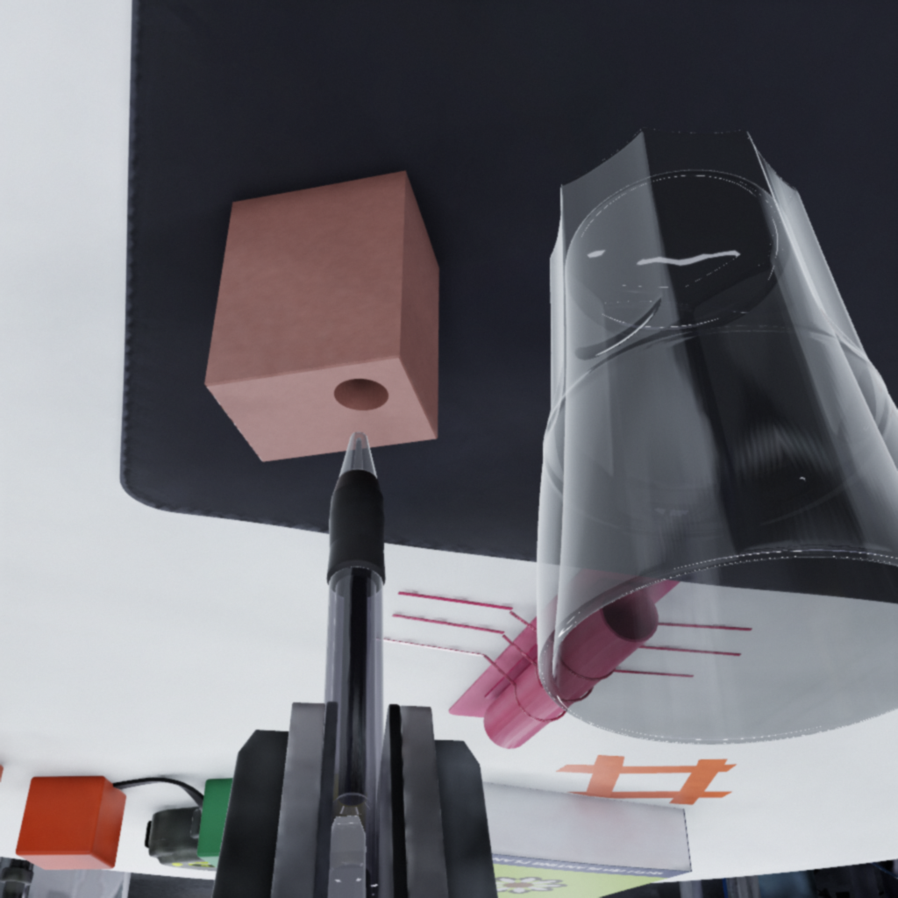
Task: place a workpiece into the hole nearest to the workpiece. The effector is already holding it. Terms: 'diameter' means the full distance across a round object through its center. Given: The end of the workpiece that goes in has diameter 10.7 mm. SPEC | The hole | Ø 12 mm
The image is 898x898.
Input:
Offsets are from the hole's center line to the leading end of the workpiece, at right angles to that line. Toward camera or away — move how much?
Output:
5.3 mm away from the camera.
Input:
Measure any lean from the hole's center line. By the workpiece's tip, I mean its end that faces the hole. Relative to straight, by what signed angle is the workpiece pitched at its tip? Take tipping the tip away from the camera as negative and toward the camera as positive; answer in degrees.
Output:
-14.9°
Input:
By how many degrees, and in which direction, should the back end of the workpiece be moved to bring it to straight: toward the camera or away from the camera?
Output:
14.9°, away from the camera
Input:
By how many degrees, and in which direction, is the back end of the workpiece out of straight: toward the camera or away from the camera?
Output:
14.9°, toward the camera
